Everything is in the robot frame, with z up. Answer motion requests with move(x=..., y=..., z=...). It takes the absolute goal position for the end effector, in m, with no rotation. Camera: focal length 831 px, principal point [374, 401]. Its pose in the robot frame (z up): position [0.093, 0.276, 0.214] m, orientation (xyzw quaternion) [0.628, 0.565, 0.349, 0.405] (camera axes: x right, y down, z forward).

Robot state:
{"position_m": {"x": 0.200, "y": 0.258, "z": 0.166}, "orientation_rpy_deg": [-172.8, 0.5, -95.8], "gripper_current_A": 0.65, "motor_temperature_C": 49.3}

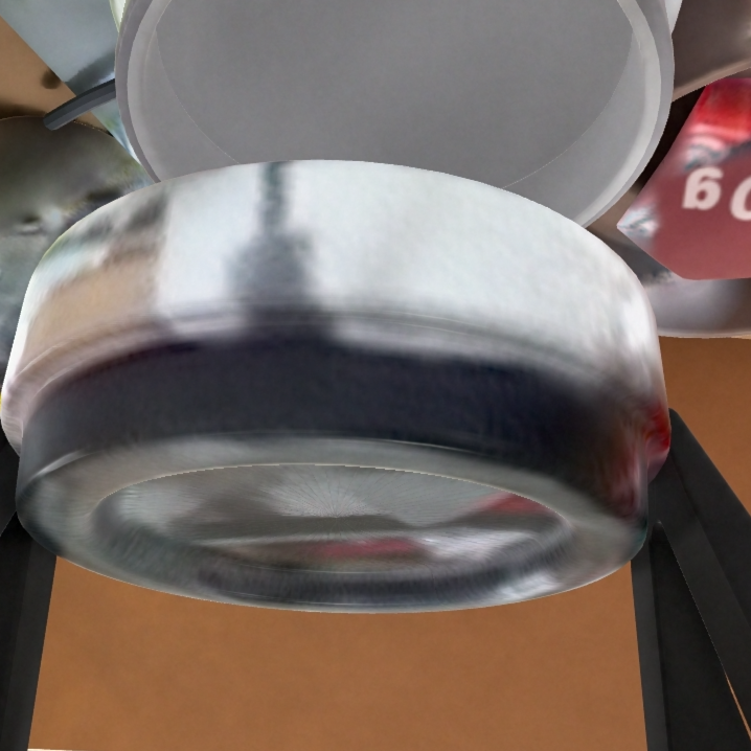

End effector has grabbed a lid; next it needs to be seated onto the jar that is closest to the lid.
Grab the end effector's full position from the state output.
{"x": 0.200, "y": 0.258, "z": 0.166}

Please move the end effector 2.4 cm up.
move(x=0.200, y=0.258, z=0.190)

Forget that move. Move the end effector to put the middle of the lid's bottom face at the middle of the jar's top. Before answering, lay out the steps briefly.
Now at {"x": 0.200, "y": 0.258, "z": 0.166}
Move by {"x": -0.008, "y": 0.007, "z": -0.033}
x: 0.200 - 0.008 = 0.192
y: 0.258 + 0.007 = 0.265
z: 0.166 - 0.033 = 0.133
Answer: move(x=0.192, y=0.265, z=0.133)
